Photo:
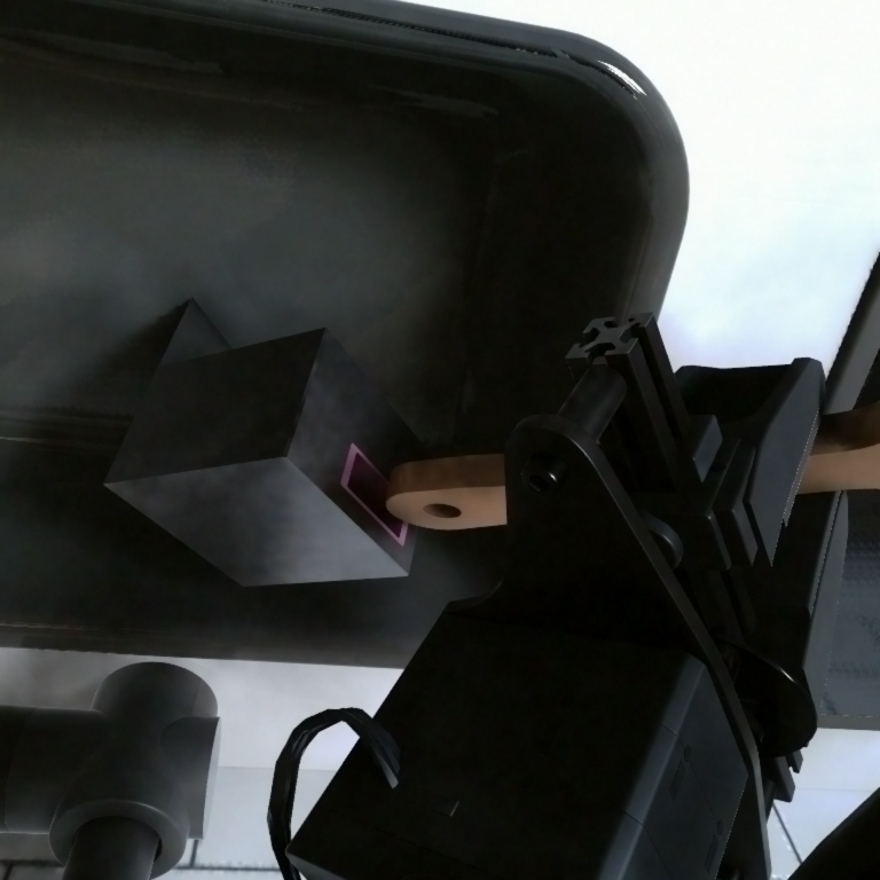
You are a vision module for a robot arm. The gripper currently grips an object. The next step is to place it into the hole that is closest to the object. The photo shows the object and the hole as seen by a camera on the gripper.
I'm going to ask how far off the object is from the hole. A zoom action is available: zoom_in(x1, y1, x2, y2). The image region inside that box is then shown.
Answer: zoom_in(300, 410, 550, 660)
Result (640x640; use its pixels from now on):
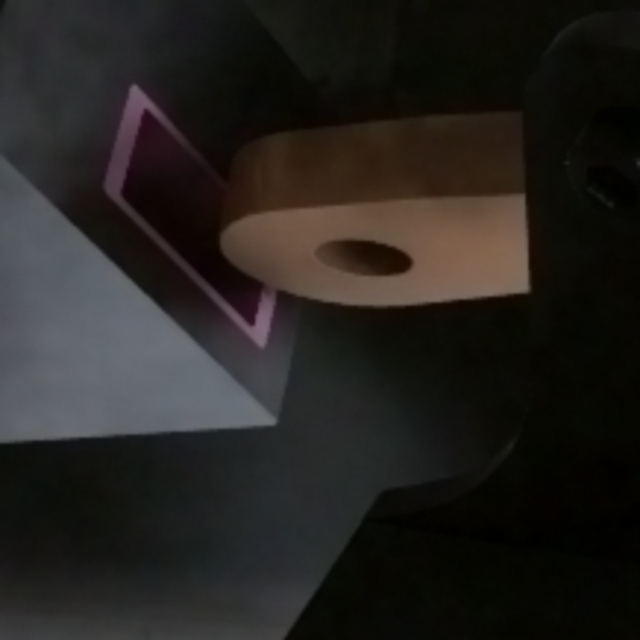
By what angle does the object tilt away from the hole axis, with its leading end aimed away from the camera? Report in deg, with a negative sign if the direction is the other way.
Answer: 4
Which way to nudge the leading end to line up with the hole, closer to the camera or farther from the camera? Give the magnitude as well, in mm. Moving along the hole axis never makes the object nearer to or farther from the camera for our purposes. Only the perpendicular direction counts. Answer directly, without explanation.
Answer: closer, 4.9 mm
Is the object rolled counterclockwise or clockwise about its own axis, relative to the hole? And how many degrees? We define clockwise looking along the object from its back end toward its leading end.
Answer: counterclockwise, 8°
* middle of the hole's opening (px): [200, 220]
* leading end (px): [246, 232]
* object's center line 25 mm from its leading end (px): [481, 206]
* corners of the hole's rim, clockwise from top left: [144, 105], [273, 243], [253, 329], [120, 194]
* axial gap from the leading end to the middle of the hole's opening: 1.7 mm
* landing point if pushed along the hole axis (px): [230, 234]
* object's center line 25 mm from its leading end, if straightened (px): [490, 204]
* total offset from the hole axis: 5.1 mm
